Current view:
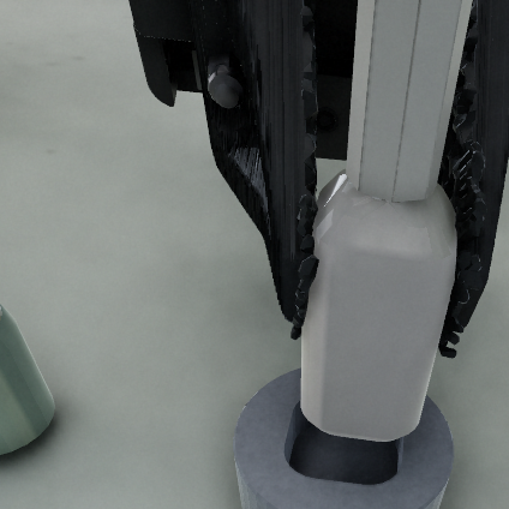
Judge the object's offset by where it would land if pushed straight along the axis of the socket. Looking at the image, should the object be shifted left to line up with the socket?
Yes
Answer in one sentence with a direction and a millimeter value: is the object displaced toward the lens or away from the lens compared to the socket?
It is displaced 1.5 mm away from the lens.
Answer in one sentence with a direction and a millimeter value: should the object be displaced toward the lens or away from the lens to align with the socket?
It should be displaced 1.5 mm toward the lens.
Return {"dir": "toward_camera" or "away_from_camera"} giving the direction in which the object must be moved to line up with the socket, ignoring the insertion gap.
{"dir": "toward_camera"}
